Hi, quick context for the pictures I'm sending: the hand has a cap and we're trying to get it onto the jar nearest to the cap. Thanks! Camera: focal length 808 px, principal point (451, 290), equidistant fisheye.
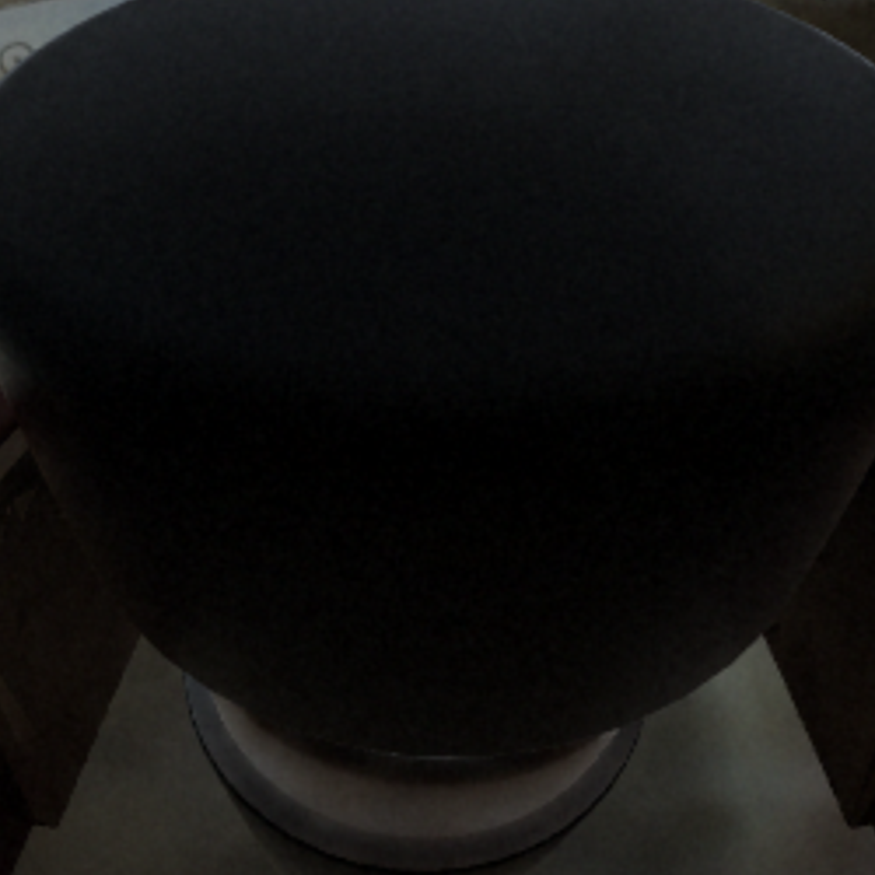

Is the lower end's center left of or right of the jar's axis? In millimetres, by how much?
0.3 mm right

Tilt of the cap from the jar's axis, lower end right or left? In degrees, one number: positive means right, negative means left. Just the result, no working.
3.1

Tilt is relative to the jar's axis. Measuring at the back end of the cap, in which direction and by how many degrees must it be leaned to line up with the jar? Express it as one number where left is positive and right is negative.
-3.1°

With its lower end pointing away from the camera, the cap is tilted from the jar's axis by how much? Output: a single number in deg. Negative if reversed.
-0.9
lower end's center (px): (450, 383)
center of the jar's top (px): (432, 524)
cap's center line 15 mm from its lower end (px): (455, 181)
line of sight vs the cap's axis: 45.7 degrees
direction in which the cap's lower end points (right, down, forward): [-0.02, 0.79, 0.61]
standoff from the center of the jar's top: 15.6 mm
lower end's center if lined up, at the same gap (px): (445, 387)
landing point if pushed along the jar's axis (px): (436, 520)
